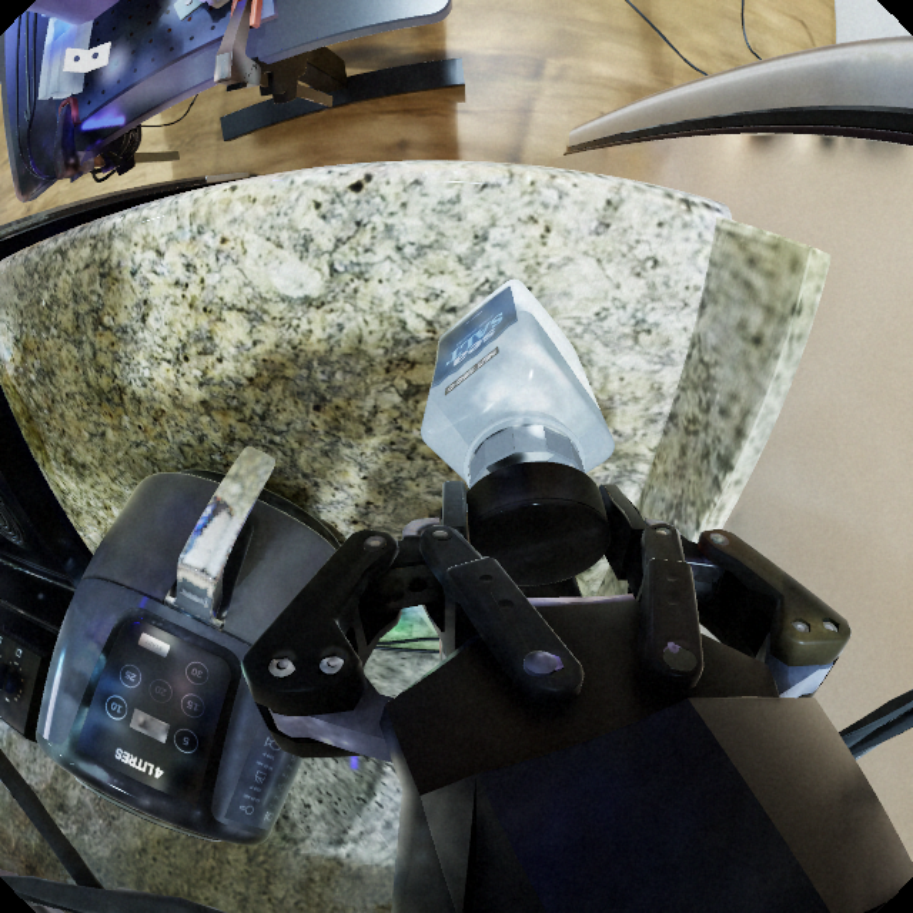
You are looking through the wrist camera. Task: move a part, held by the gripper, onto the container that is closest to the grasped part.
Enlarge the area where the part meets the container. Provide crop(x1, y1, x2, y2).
crop(410, 390, 620, 600)
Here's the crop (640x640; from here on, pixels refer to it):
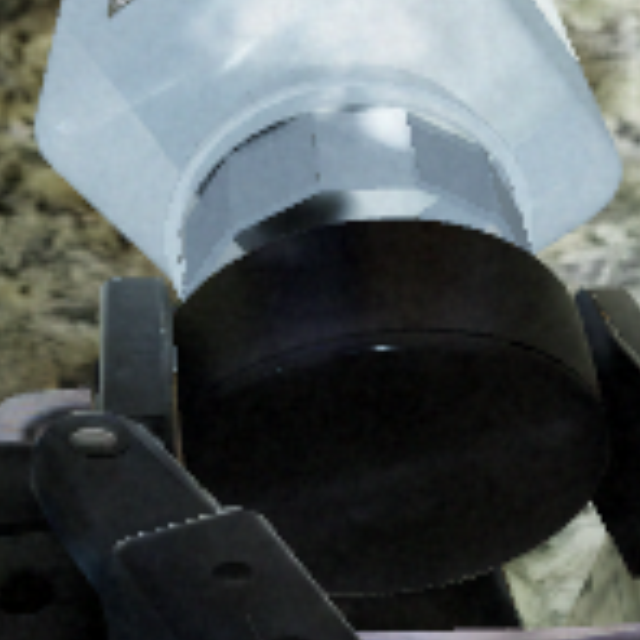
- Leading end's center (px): (371, 365)
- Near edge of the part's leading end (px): (352, 217)
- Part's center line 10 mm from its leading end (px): (379, 430)
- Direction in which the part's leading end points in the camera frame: [0.02, -0.71, 0.70]
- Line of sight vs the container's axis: 43 deg
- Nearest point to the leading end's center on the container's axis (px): (370, 387)
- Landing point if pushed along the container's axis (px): (363, 303)
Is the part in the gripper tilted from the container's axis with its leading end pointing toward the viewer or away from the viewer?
Toward
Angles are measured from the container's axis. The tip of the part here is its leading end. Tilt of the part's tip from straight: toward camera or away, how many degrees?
Toward, 8°
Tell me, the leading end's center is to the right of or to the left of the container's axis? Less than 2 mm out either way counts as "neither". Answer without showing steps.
neither
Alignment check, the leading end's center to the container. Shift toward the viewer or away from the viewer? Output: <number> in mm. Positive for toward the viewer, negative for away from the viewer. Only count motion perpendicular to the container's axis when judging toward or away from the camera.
-3.8
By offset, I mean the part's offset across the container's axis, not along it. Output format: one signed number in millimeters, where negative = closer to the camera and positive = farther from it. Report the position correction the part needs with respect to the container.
3.8
